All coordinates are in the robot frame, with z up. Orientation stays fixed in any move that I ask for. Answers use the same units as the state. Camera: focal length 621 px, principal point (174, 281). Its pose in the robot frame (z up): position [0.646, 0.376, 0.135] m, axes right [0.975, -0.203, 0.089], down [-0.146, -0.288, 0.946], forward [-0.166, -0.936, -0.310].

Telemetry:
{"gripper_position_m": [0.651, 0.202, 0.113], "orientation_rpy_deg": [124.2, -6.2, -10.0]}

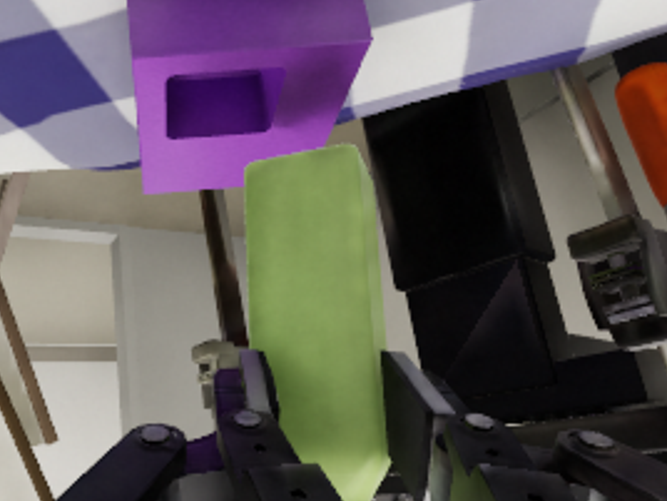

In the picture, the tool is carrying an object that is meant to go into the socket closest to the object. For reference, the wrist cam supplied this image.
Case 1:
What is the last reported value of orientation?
[124.2, -6.2, -10.0]
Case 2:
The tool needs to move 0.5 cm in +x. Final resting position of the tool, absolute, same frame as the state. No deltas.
[0.656, 0.202, 0.113]
